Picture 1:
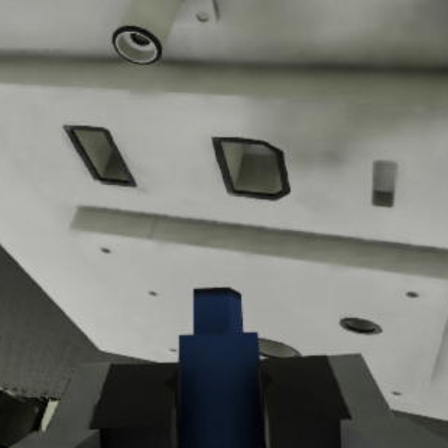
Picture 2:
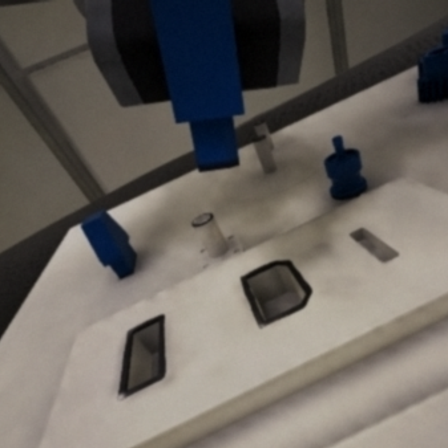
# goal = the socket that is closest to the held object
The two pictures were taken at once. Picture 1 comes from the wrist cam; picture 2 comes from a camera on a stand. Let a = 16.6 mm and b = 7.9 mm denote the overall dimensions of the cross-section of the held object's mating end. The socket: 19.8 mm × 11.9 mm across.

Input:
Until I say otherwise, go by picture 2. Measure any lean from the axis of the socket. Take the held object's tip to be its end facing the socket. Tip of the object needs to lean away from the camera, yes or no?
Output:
Yes
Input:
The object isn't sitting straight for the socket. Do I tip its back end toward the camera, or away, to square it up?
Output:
Toward
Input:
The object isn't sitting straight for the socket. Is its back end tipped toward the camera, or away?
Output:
Away
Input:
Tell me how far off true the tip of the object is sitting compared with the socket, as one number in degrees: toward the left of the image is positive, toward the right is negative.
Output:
15°
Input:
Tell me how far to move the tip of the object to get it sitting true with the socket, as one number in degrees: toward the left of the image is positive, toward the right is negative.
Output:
-15°
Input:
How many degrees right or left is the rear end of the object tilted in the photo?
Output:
15° right.
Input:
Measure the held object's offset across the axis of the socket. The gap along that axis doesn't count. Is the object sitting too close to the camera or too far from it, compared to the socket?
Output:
Too far
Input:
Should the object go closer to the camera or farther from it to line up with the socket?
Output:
Closer
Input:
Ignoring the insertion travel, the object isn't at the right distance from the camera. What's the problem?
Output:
It's too far from the camera.
